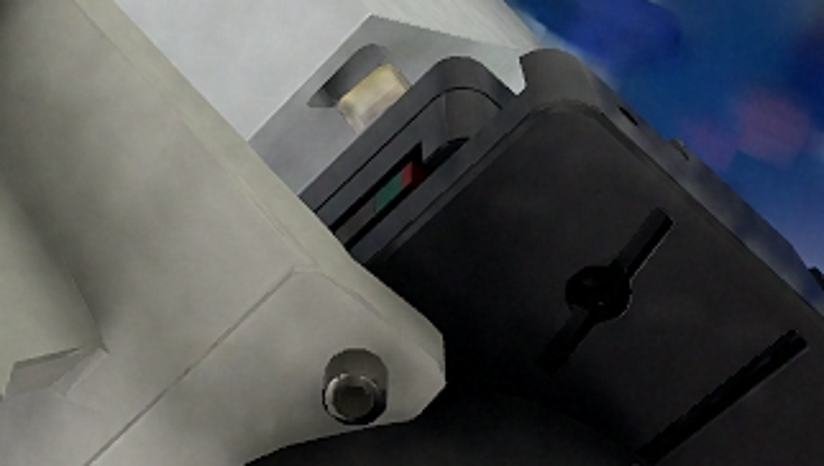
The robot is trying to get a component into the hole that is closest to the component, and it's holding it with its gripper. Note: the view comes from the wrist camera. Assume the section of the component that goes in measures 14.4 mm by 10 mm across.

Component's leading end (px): (364, 84)
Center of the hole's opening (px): (349, 76)
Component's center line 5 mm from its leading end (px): (378, 102)
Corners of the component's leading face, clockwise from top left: (331, 102), (383, 57), (396, 66), (346, 109)
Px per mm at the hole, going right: 4.9
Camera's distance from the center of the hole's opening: 19.9 cm
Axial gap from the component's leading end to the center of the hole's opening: 2.3 mm
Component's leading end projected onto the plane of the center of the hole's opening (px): (358, 75)
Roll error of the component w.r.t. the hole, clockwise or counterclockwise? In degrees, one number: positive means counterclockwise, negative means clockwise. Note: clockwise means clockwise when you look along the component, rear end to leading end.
-10
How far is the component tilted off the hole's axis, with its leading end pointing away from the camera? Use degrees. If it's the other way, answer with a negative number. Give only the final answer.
-1
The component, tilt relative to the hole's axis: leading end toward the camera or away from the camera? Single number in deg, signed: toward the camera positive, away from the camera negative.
1
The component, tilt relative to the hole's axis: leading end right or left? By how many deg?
1 deg right
